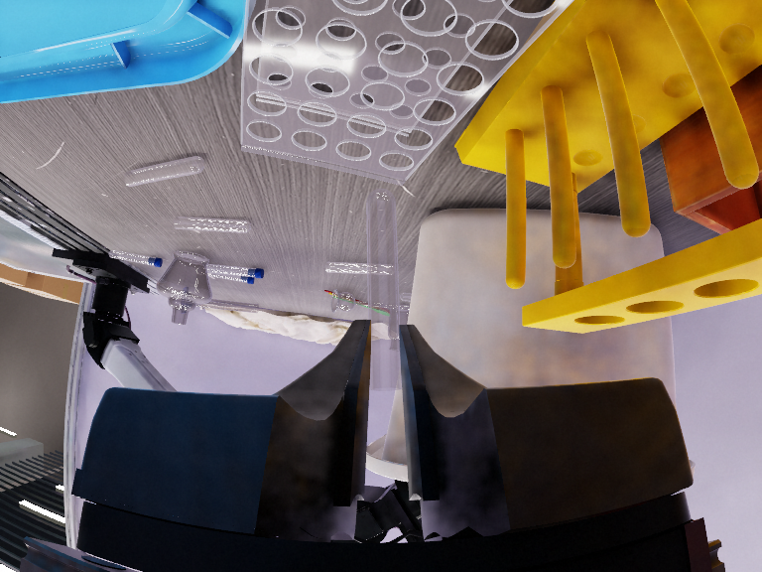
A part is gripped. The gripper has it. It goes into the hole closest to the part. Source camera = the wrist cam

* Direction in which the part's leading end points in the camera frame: [-0.02, -0.99, 0.15]
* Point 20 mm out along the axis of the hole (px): (392, 205)
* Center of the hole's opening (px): (396, 162)
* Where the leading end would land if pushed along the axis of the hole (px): (384, 160)
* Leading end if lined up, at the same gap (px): (393, 191)

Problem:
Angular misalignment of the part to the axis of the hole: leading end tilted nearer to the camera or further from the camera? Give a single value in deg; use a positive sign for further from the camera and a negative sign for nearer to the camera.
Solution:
-4

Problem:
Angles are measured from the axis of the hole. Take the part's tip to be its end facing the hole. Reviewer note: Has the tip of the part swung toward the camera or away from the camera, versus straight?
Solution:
The tip has swung 4° toward the camera.

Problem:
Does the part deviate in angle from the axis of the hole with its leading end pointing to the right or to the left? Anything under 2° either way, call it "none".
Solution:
Left

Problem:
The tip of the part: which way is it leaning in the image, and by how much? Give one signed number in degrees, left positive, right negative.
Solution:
7°
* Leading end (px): (380, 189)
